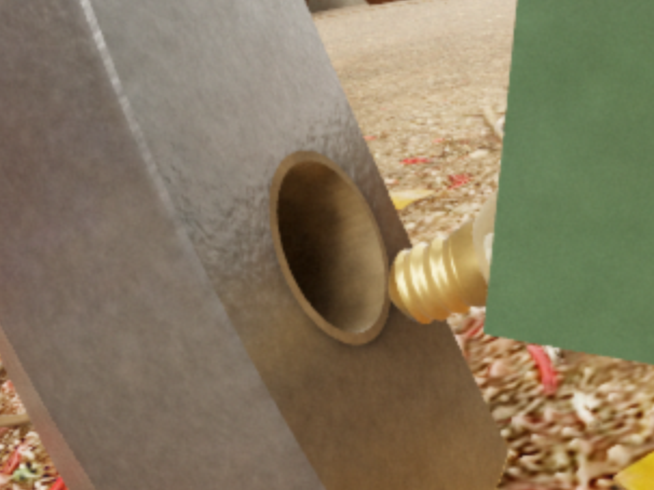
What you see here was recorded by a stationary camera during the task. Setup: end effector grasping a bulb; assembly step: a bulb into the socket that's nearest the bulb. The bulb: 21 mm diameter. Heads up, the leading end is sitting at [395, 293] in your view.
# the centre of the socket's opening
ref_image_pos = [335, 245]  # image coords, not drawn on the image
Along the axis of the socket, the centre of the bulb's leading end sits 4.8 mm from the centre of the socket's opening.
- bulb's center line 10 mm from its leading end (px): [469, 268]
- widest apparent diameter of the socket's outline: 181 px
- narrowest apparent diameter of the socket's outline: 93 px
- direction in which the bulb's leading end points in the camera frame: [-0.88, 0.31, 0.35]
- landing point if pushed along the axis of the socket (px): [362, 304]
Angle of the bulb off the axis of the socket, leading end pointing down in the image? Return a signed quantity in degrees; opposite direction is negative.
1
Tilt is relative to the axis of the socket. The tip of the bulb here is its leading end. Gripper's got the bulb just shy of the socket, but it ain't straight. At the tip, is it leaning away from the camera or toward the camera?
Away
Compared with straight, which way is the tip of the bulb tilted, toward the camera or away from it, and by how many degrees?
Away from the camera, 2°
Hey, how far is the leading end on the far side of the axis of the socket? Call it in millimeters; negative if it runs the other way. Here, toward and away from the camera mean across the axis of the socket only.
1
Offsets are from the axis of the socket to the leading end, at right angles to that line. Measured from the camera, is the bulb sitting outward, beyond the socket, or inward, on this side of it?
Outward
